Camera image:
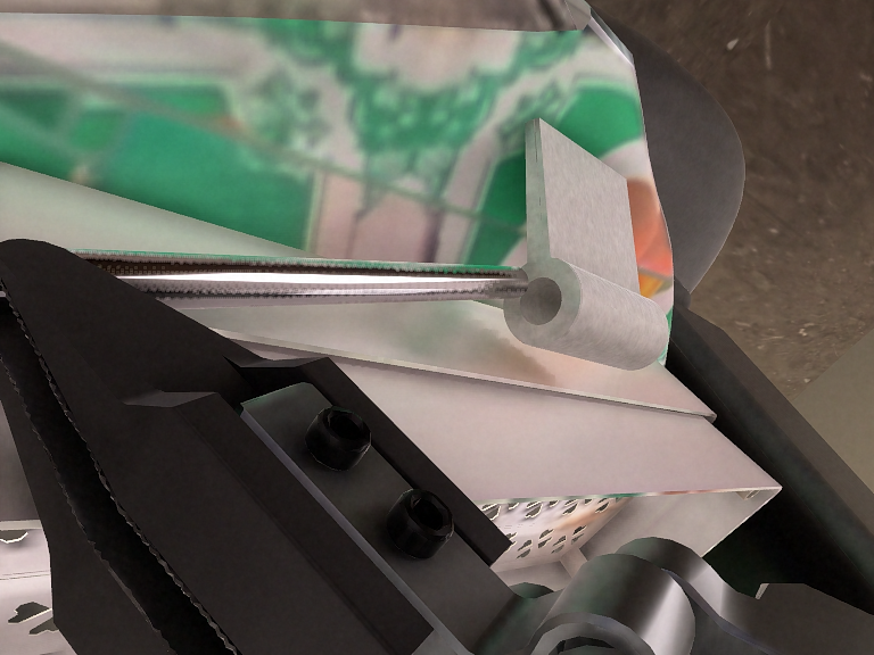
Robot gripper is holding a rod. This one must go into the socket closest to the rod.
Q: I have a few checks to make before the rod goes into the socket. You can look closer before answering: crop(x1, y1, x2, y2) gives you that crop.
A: crop(440, 210, 600, 370)
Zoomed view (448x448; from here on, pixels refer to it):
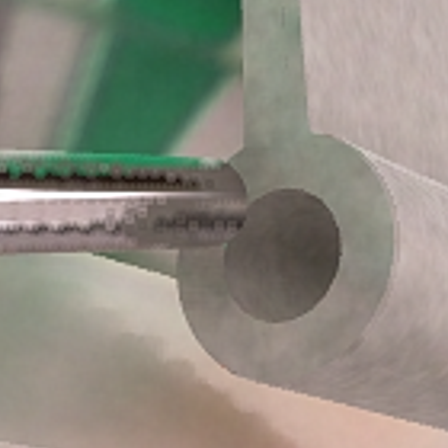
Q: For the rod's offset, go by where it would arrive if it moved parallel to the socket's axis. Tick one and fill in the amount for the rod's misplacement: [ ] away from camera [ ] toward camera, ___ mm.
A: Away from camera, 6.3 mm
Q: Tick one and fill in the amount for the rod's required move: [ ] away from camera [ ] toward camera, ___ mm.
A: Toward camera, 6.3 mm
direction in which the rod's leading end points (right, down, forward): [0.58, -0.05, 0.81]
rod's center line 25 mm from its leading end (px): (41, 202)
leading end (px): (208, 202)
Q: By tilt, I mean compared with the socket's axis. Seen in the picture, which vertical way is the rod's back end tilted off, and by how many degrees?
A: Down, 10°
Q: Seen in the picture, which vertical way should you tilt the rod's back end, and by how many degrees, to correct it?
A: Up, 10°
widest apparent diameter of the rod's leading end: 89 px
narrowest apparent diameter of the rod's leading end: 78 px
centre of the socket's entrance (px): (281, 255)
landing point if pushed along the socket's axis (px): (231, 211)
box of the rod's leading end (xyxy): [169, 158, 247, 247]
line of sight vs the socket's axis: 34°
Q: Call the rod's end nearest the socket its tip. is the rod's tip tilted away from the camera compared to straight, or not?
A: yes
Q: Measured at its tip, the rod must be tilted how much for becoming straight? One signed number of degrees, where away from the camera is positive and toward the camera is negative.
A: -9°
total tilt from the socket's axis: 13°
